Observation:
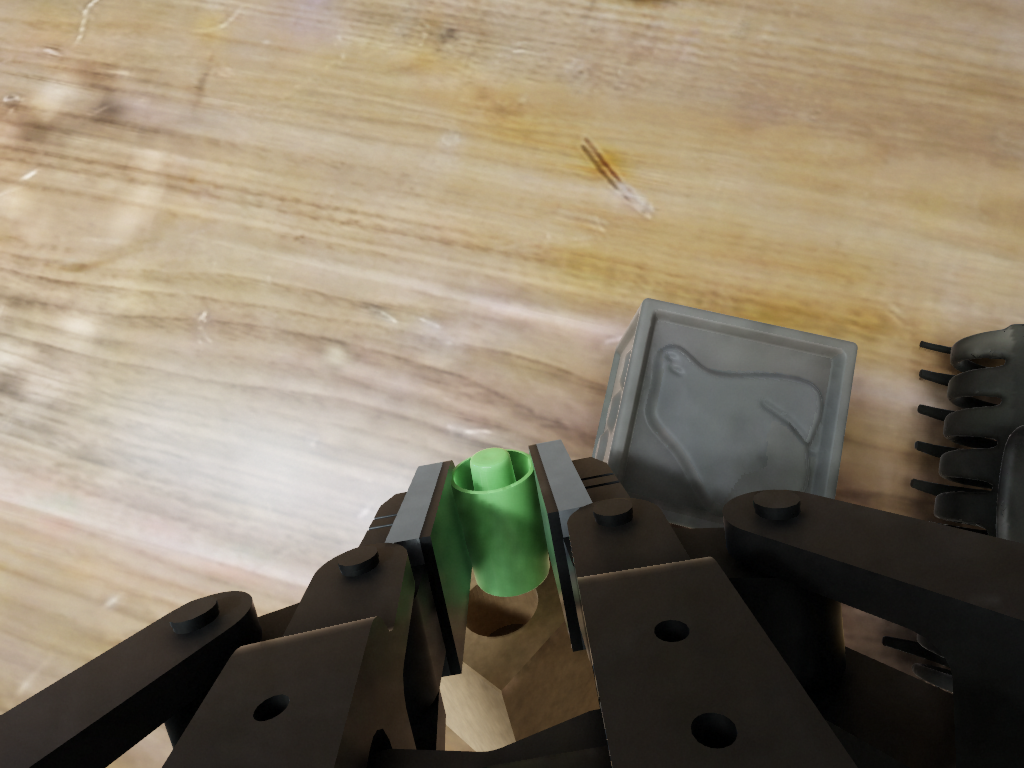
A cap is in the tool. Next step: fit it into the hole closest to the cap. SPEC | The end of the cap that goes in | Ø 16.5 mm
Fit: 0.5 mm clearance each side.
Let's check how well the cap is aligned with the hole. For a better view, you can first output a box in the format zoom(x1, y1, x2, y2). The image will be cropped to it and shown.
zoom(380, 360, 720, 700)
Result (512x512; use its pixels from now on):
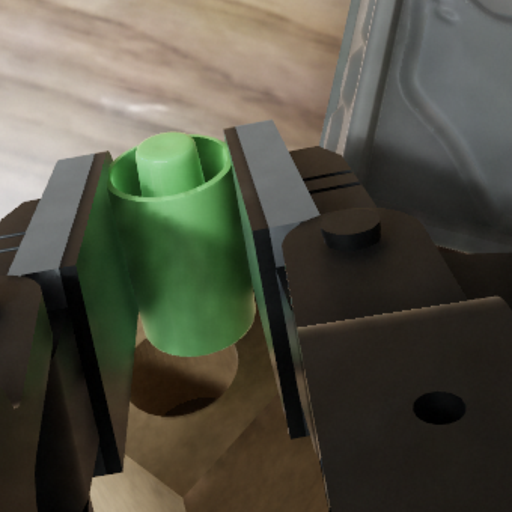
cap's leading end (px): x=199, y=317
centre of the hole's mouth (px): x=179, y=367
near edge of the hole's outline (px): x=190, y=413
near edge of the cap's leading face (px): x=210, y=355
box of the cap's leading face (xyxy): [143, 280, 255, 358]
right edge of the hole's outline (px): x=236, y=350
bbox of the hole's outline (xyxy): [121, 323, 237, 416]
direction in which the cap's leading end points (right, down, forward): [0.17, 0.92, 0.34]
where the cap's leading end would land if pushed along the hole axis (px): x=215, y=380
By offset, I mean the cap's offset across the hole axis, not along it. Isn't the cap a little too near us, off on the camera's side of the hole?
Yes
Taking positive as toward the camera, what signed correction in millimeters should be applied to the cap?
-4.4 mm
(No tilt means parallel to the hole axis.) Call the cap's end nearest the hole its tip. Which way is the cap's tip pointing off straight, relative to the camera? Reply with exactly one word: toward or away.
toward
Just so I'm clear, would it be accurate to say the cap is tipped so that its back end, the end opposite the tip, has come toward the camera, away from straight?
No
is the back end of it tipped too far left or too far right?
right
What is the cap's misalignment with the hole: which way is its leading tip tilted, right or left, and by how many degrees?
Left, 2 degrees
